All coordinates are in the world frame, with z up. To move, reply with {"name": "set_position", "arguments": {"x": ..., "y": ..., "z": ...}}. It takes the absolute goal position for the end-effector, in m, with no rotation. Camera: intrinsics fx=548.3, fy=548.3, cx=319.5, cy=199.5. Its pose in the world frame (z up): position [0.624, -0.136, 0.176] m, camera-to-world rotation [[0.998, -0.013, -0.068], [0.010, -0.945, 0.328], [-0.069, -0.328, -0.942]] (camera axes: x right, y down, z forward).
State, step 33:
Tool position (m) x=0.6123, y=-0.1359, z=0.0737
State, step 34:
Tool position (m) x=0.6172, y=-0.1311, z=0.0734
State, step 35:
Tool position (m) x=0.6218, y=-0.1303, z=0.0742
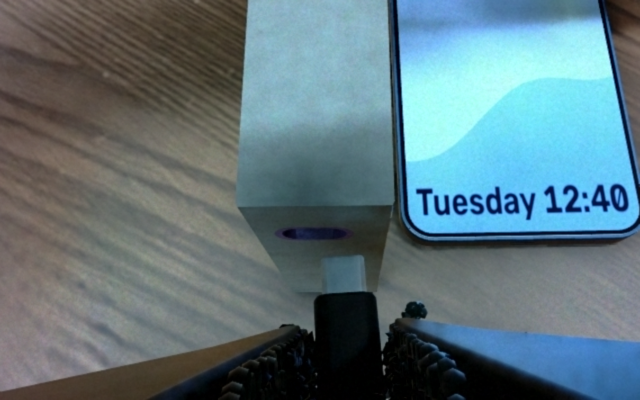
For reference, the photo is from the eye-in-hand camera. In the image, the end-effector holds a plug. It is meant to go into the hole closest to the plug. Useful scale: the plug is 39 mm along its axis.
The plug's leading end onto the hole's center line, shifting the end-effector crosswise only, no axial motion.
{"name": "set_position", "arguments": {"x": 0.6161, "y": -0.1303, "z": 0.0709}}

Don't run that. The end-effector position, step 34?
x=0.6172, y=-0.1311, z=0.0734
